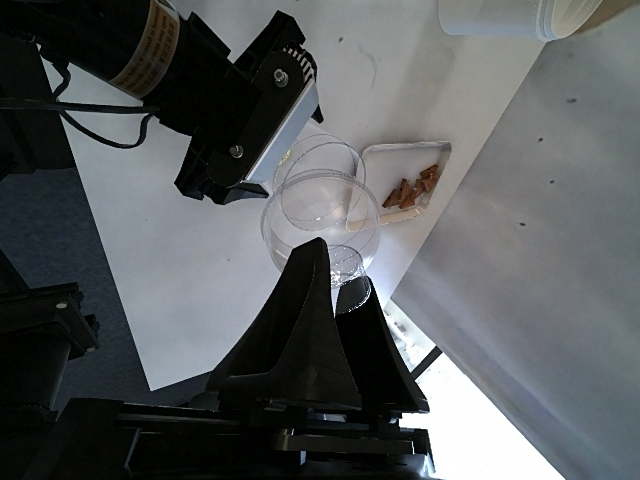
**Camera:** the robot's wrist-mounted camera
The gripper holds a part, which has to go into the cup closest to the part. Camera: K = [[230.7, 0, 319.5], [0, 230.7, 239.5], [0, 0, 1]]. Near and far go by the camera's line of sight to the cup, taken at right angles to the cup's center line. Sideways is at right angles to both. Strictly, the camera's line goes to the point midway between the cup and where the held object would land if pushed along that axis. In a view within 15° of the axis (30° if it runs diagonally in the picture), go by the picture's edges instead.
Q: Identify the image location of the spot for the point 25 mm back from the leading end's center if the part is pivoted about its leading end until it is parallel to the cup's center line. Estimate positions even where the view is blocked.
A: (334, 234)
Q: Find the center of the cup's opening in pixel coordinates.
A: (326, 191)
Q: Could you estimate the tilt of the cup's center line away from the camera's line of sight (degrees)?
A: 41
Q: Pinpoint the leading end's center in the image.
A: (318, 216)
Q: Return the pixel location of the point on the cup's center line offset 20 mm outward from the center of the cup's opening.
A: (338, 202)
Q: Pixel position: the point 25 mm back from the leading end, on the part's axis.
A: (323, 237)
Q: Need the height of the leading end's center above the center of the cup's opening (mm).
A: 27.2
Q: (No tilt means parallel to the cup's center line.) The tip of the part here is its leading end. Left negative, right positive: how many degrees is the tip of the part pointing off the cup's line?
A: 17°
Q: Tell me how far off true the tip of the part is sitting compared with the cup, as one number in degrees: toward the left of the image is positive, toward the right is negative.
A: -17°
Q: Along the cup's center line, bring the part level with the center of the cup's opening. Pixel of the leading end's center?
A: (304, 199)
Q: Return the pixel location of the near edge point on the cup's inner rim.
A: (298, 160)
